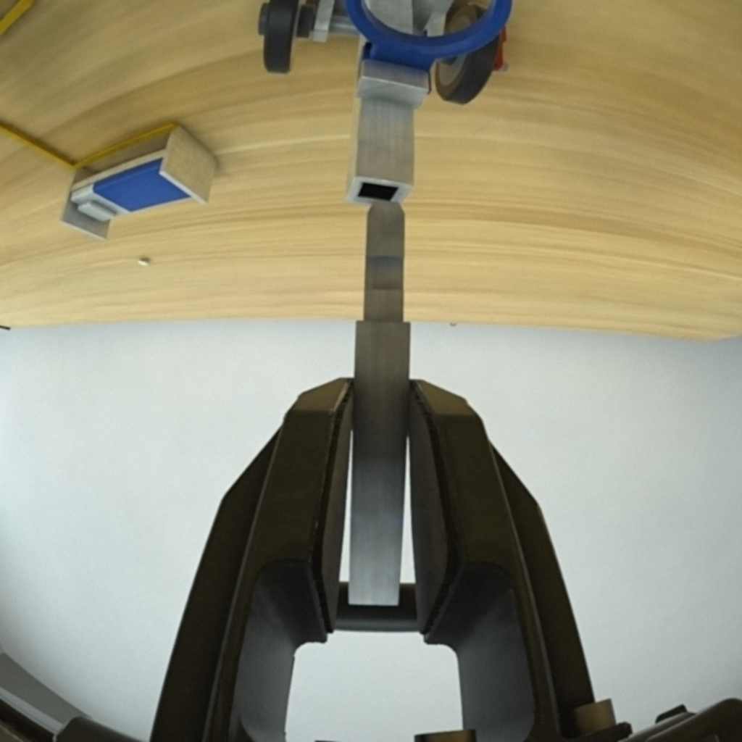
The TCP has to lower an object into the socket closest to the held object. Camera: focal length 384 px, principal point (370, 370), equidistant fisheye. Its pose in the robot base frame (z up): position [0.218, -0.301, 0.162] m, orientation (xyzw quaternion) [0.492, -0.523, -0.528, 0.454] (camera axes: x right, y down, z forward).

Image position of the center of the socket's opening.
(377, 194)
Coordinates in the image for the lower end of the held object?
(385, 206)
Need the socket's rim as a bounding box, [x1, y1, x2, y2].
[354, 182, 402, 205]
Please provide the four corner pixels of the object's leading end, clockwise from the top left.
(370, 199), (401, 200), (399, 212), (371, 211)
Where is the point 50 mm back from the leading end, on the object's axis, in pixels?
(380, 410)
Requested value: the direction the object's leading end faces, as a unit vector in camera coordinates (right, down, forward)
[0.03, -1.00, 0.03]
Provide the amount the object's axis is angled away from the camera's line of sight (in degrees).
63.5 degrees
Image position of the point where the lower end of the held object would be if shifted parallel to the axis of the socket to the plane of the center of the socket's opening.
(386, 189)
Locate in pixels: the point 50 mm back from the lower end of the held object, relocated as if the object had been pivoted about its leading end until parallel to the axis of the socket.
(377, 410)
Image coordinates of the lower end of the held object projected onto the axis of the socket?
(377, 211)
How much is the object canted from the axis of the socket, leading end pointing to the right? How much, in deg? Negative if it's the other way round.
-0.7
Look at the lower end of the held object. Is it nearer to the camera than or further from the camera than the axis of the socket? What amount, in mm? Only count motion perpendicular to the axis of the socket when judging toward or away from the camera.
Nearer, 3 mm
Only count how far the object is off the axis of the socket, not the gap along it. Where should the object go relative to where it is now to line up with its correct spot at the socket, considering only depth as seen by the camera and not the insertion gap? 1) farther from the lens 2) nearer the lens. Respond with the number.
1
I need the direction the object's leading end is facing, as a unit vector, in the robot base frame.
[0.00, 0.01, -1.00]
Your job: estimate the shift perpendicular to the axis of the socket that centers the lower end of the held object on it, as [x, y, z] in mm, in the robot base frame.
[-2.9, 2.4, 0.0]
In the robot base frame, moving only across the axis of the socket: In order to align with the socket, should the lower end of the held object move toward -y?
No
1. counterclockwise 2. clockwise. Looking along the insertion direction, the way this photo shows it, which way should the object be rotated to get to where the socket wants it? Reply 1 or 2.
2
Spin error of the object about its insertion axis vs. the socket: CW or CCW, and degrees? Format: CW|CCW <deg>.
CCW 13.1
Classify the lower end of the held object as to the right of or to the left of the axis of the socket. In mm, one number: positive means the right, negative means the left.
2
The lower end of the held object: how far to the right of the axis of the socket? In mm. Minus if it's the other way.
2
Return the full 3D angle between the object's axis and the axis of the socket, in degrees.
0.7 degrees
